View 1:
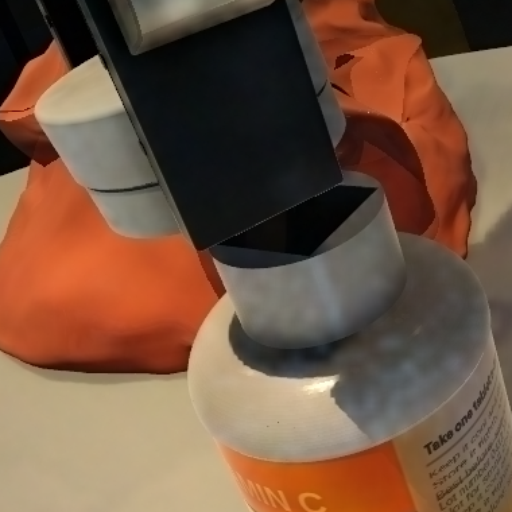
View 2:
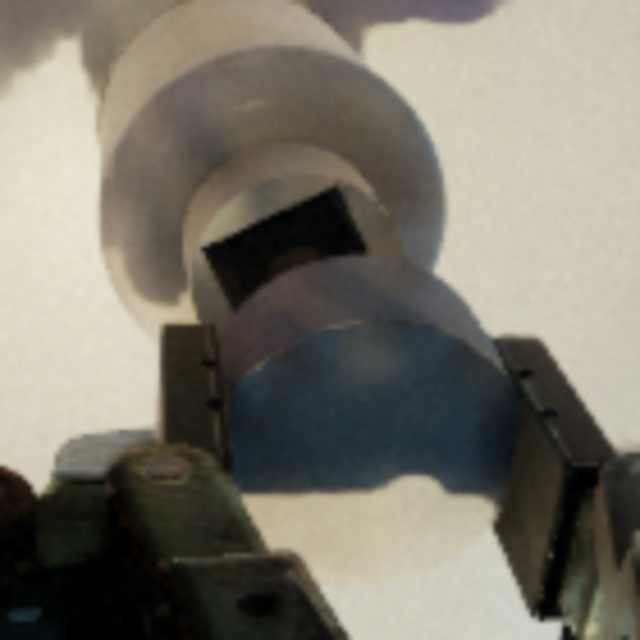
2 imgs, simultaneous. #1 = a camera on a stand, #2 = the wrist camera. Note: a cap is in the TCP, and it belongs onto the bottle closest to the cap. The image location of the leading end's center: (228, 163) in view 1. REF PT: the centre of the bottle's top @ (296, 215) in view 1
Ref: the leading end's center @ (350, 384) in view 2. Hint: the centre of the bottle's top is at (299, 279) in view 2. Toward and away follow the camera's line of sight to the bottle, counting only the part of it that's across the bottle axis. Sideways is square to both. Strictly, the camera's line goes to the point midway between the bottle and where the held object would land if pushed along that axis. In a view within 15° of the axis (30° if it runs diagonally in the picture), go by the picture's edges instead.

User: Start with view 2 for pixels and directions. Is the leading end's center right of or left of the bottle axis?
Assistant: right
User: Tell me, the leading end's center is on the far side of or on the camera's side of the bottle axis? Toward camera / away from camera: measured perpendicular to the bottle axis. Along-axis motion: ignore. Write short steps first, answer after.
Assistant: View 2: leading end at (350, 384), bottle at (299, 279)
View 1: leading end at (228, 163), bottle at (296, 215)
Let g be the gap along the axis, d the offset away from view 2's camera, and s the offset to the right in view 2
s ≈ 1.0 mm
In view 2 it looks 15.6 mm out along the axis: 0.39 g + 0.92 d - 0.01 s = 15.6
In view 1 it looks 10.9 mm out along the axis: 0.89 g - 0.3 d - 0.34 s = 10.9
Solving: g = 16.1 mm, d = 10.2 mm
Answer: far side
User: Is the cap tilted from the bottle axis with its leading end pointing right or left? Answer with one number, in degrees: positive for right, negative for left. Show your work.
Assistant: Leading end at (350, 384)
10 mm back along its center line: (359, 424)
If it were straight, that would be at (364, 419)
The difference has a component of 6.3 px left
At about 7.89 px/mm, that's 6.3 / 7.89 = 0.8 mm
Its rear end leans asin(0.8 / 10) = 5° that way, so its leading end points right
Answer: +5
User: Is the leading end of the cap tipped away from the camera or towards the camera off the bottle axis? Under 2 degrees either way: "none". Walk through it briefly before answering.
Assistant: If it were straight, the cap would be seen about 28° from end-on
It's seen about 32° from end-on
Its rear end leans 32 - 28 = 4° away from the camera, so its leading end points towards the camera
Answer: towards
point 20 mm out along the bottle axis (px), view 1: (258, 110)
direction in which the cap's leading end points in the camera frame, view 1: [0.29, 0.82, 0.50]
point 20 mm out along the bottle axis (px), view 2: (322, 336)
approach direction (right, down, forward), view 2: [-0.01, -0.31, 0.95]
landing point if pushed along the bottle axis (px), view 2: (330, 336)
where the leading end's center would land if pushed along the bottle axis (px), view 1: (262, 249)
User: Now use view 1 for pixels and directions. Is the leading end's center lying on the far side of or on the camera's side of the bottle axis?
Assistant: camera's side
